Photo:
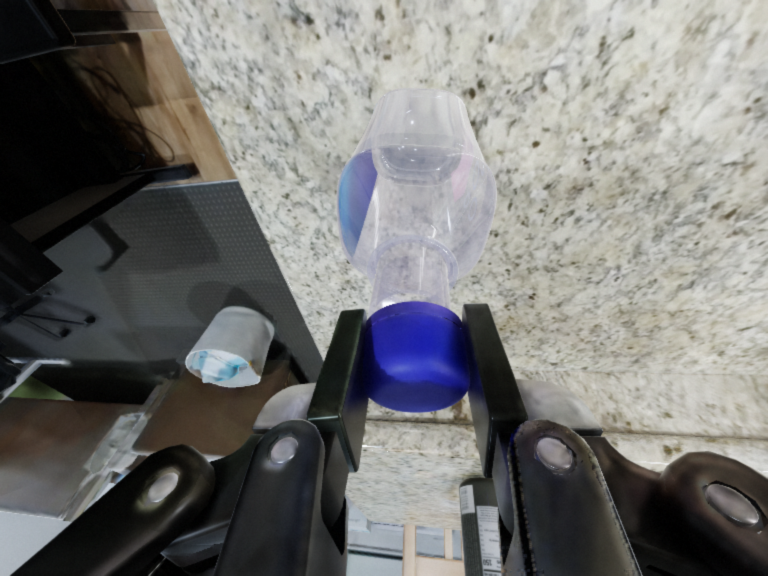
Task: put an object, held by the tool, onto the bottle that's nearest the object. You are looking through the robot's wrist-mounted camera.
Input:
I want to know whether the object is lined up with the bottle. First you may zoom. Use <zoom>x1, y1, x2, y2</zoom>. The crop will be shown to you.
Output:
<zoom>280, 230, 480, 430</zoom>
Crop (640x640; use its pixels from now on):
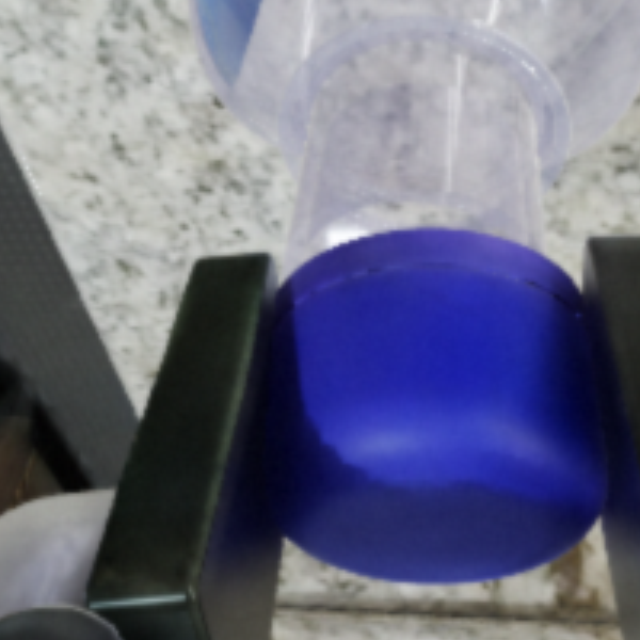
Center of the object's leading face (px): (425, 326)
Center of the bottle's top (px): (413, 283)
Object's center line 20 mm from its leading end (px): (432, 529)
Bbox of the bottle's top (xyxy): [283, 187, 550, 363]
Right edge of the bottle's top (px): (549, 290)
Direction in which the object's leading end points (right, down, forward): [0.04, -0.74, 0.67]
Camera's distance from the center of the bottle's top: 9.0 cm
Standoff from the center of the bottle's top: 1 mm
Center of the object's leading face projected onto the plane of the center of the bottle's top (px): (426, 315)
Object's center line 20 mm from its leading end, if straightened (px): (418, 521)
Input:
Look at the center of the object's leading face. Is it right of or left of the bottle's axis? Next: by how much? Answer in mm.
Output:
Right, 1 mm
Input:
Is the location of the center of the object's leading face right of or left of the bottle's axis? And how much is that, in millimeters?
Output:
Right, 1 mm
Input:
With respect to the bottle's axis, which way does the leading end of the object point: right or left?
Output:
Left
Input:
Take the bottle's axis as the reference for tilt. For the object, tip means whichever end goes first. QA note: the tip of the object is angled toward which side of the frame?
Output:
Left
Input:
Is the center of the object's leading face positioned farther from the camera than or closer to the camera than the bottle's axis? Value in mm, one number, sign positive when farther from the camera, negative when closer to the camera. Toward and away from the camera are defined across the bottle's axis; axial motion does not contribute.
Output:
5
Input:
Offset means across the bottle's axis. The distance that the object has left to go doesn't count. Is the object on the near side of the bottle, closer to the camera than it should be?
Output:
No
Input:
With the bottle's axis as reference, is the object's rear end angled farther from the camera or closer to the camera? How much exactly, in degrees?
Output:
Farther, 4°
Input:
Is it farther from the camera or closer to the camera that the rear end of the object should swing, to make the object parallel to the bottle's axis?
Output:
Closer
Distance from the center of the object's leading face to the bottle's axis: 5 mm
